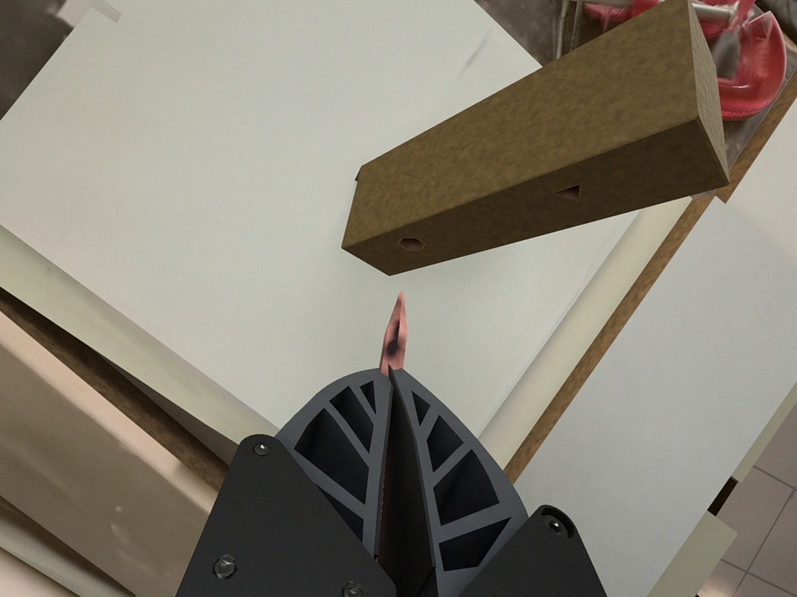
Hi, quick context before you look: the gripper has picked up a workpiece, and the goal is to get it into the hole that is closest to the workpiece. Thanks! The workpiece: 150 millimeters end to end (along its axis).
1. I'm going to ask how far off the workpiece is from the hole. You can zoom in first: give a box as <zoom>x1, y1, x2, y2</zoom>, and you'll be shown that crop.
<zoom>340, 210, 510, 380</zoom>
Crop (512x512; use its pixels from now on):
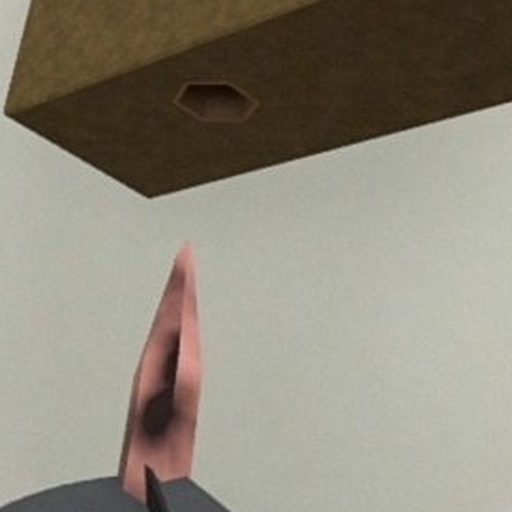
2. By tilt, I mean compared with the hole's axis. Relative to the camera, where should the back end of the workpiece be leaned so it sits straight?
Away from the camera
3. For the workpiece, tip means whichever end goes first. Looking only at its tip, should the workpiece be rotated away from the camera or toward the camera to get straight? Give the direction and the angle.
Toward the camera, 22°
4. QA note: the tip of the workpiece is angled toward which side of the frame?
Left
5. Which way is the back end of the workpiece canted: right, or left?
It's canted right.
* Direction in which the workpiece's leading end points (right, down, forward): [0.11, -0.72, 0.69]
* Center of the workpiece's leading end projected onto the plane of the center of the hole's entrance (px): (214,93)
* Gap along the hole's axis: 19 mm
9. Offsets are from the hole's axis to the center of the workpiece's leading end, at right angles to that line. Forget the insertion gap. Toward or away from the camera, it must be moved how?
Away from the camera
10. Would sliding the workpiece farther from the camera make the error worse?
No
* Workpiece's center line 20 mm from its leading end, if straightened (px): (155,408)
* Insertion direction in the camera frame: [0.17, -0.91, 0.37]
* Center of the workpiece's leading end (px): (187,238)
